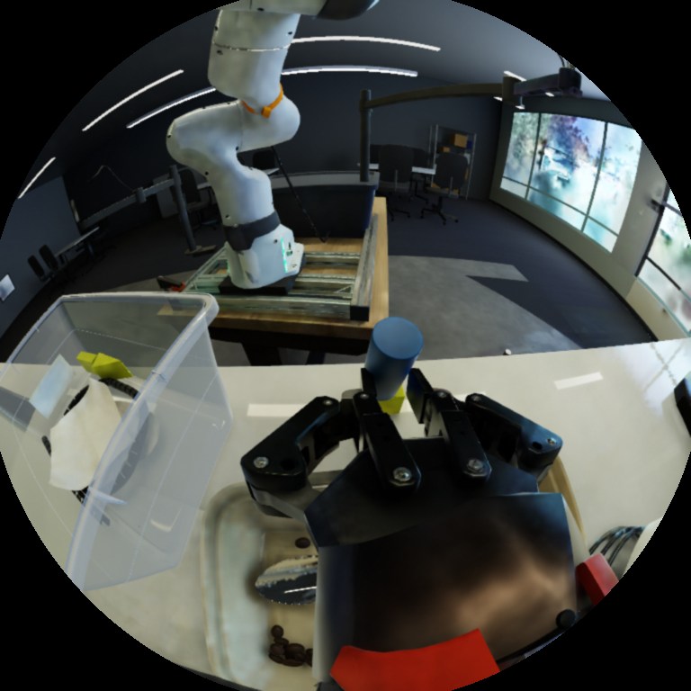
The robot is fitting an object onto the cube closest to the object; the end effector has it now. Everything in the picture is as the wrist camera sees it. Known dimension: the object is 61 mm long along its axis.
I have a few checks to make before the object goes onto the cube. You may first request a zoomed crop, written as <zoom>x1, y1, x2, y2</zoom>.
<zoom>300, 270, 460, 430</zoom>
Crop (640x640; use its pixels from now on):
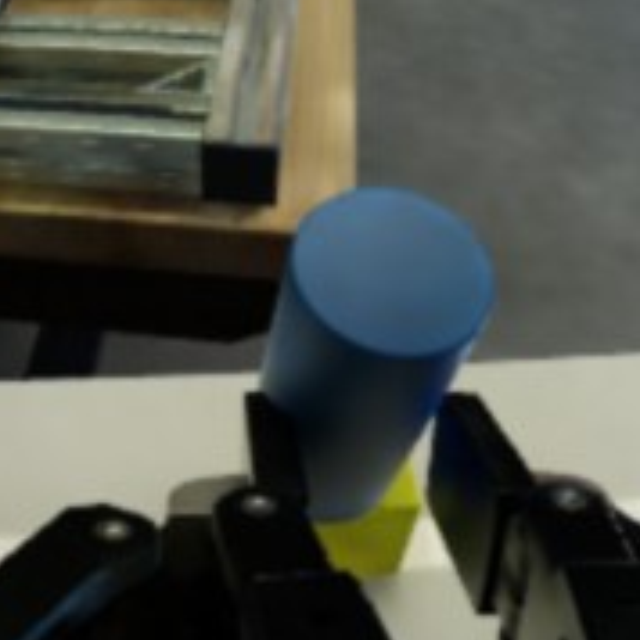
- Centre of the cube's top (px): [340, 455]
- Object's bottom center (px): [321, 452]
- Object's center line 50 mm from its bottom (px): [382, 310]
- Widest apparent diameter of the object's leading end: 155 px
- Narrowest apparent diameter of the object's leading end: 138 px
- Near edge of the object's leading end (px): [306, 523]
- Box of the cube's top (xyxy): [259, 394, 424, 523]
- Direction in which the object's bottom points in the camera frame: [-0.06, 0.55, 0.83]
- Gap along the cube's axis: 6 mm
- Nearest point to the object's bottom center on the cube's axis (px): [343, 438]
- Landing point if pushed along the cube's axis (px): [318, 469]

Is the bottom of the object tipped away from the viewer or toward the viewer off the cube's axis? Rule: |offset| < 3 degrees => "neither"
Away

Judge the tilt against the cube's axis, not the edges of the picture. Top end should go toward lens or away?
away

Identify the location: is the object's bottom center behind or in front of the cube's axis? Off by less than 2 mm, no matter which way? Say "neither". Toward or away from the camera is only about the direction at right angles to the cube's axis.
In front

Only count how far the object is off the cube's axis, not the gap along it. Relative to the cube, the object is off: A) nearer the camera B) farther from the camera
A

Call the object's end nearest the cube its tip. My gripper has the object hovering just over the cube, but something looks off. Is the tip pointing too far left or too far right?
Too far left.

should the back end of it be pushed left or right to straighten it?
left

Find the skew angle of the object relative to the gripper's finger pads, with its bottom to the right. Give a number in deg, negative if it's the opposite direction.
-3

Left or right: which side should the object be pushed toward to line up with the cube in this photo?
right

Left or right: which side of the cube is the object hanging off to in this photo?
left
